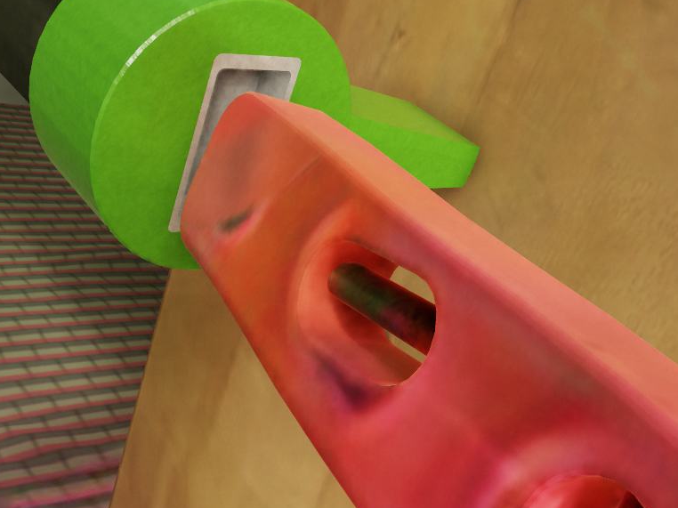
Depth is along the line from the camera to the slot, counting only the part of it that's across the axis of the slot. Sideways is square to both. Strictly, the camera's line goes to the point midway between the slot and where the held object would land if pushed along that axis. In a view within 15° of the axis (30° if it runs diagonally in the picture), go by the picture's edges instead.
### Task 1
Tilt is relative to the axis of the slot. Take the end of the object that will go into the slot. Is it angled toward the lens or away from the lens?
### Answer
Away from the lens
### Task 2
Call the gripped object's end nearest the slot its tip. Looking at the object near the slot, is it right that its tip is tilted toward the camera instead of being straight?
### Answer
No
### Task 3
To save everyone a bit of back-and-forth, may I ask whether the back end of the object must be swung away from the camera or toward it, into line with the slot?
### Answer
Away
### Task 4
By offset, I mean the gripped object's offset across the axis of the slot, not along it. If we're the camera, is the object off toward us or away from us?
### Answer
toward us
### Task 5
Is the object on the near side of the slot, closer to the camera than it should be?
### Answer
Yes
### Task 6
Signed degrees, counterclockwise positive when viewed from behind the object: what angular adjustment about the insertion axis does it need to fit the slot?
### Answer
+10
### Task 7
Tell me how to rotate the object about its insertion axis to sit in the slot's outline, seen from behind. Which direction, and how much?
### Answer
Counterclockwise, 10 degrees
